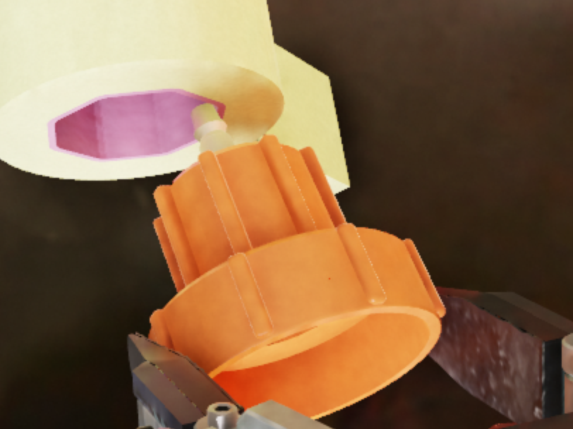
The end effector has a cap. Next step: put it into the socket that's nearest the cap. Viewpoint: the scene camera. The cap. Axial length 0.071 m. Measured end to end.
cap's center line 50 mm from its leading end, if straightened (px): (232, 312)

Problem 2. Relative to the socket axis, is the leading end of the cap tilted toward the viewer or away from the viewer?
away
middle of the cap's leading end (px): (202, 110)
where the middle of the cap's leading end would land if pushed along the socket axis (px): (200, 99)
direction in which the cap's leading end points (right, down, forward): [-0.29, -0.79, 0.54]

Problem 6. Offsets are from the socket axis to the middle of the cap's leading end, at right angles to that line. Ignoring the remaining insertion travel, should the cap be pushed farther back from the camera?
Yes.

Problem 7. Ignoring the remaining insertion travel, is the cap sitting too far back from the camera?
No.

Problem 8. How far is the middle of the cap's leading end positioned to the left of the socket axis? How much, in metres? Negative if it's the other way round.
-0.0168

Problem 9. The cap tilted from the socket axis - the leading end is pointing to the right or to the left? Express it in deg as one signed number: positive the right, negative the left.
-11

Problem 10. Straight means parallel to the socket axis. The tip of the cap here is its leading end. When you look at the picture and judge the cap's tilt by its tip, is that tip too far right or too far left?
The tip is too far left.
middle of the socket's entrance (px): (135, 127)
